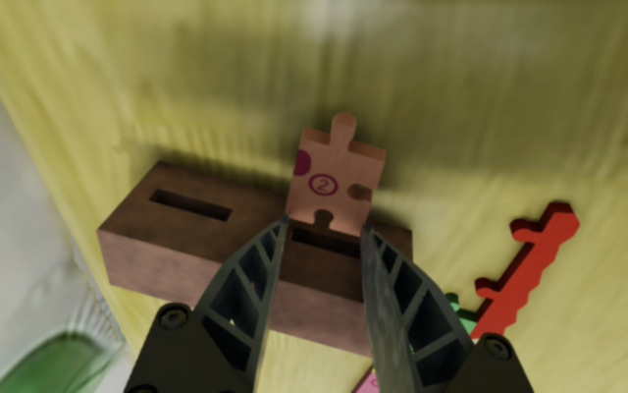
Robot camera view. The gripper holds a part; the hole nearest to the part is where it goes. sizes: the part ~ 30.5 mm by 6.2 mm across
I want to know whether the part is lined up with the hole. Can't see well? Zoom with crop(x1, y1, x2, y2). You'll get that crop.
crop(230, 80, 470, 320)
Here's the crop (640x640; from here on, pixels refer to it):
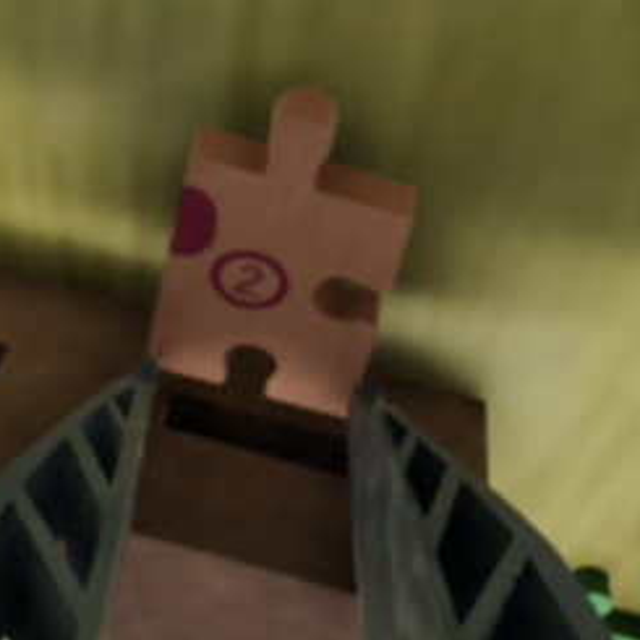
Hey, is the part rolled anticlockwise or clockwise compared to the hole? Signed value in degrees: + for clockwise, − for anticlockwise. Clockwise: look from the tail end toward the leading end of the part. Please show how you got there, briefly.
Across its leading end, its midline runs from x=148, y=348 to x=350, y=403
Matched to the hole, that would run from x=149, y=347 to x=350, y=404
So it's rolled about 1° anticlockwise
Final answer: -1
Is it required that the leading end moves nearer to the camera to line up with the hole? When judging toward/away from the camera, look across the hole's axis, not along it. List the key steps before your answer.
Leading end at x=249, y=376, hole at x=268, y=436
Gap along the axis ≈ 8.6 mm
Pushed straight in, it lands at x=237, y=415
Its miss has a component of 10.3 px further from the camera
Scale that way ≈ 4.83 px/mm
Offset = 10.3 / 4.83 = 2.1 mm
Final answer: Yes
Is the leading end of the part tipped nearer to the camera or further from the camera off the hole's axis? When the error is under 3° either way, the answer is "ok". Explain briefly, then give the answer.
If it were straight, the part would be seen about 46° from end-on
It's seen about 41° from end-on
Its tail end leans 46 - 41 = 5° nearer to the camera, so its leading end points further from the camera
Final answer: Further
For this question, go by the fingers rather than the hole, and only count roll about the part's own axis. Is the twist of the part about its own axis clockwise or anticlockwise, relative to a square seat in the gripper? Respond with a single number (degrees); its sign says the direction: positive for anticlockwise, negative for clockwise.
-8
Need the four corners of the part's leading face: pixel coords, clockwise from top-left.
x=153, y=333, x=352, y=387, x=348, y=419, x=143, y=364
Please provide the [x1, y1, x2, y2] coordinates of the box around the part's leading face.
[143, 333, 352, 419]
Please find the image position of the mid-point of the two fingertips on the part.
x=259, y=333
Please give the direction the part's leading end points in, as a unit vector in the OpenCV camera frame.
[-0.19, 0.67, 0.72]
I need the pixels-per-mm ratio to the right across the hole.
6.7
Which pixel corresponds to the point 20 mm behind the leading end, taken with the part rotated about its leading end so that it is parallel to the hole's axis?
x=281, y=271
